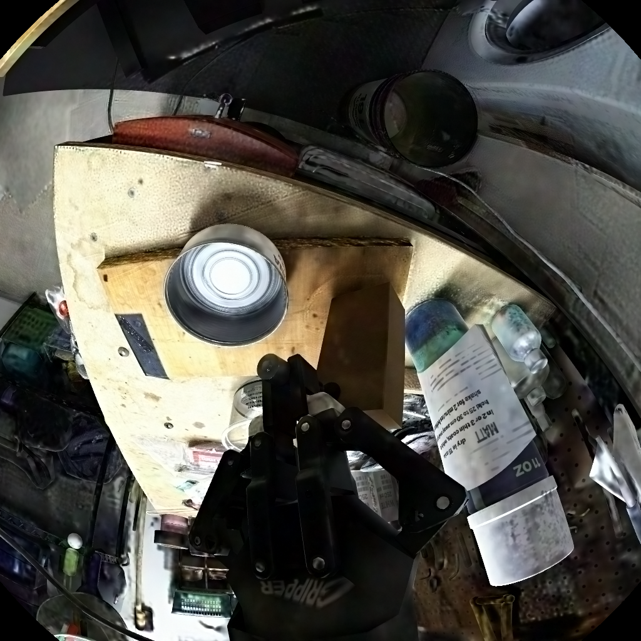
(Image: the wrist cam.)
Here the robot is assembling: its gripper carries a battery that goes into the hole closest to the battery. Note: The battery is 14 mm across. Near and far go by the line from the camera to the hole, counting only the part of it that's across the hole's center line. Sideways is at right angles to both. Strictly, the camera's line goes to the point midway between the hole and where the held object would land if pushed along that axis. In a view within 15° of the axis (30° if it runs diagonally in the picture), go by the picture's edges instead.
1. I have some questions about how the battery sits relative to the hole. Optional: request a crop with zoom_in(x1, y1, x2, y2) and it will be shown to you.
zoom_in(270, 330, 380, 440)
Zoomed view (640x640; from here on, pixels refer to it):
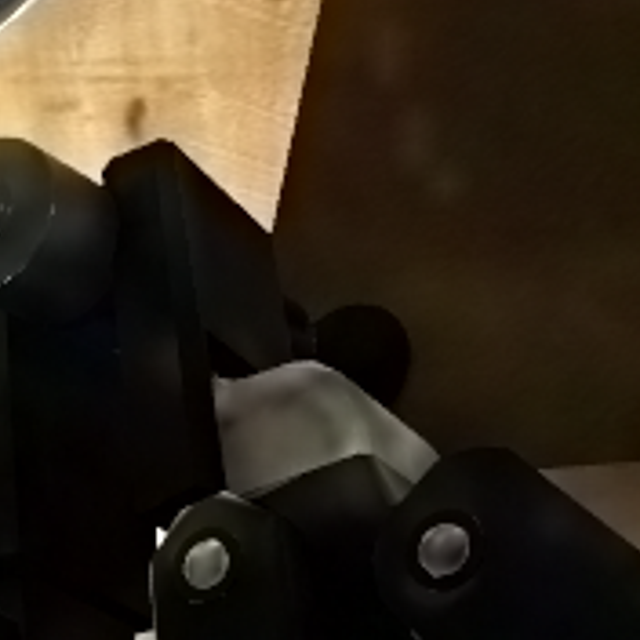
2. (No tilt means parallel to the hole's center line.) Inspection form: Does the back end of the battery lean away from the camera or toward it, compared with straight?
The back end leans 12° toward the camera.
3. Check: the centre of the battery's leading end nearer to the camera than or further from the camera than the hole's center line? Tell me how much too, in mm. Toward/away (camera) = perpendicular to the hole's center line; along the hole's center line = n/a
further, 6.0 mm
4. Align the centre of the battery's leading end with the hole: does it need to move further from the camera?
no
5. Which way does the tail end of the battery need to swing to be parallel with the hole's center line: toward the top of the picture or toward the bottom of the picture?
up
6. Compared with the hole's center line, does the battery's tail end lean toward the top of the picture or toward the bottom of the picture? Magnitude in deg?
down, 6°
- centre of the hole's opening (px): (343, 371)
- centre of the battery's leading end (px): (260, 354)
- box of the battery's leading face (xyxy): [204, 292, 318, 416]
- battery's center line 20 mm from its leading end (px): (164, 305)
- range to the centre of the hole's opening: 18.0 cm
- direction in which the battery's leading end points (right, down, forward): [0.46, 0.44, 0.77]
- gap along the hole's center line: 5.3 mm
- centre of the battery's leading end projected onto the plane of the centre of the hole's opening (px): (287, 375)
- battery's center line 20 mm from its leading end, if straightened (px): (152, 267)
